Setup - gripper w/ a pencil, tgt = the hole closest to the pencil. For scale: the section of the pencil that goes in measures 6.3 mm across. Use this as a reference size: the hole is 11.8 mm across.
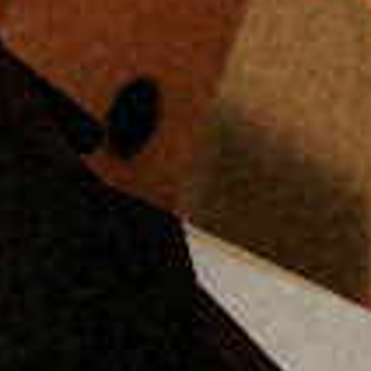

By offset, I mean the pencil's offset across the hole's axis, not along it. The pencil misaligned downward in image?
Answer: Yes
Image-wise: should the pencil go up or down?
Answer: Up
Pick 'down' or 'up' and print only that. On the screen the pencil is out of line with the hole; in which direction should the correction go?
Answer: up
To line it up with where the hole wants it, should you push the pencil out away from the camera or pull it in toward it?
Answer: Push out
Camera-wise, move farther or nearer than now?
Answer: Farther
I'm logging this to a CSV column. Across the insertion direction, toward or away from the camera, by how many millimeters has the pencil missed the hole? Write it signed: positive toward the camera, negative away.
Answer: 1.6
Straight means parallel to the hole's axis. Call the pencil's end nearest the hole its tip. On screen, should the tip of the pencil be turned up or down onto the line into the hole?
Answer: up
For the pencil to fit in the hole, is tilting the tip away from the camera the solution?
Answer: Yes
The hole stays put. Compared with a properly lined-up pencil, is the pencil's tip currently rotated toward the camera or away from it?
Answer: The tip is rotated 11.5° toward the camera.
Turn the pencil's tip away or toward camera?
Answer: away
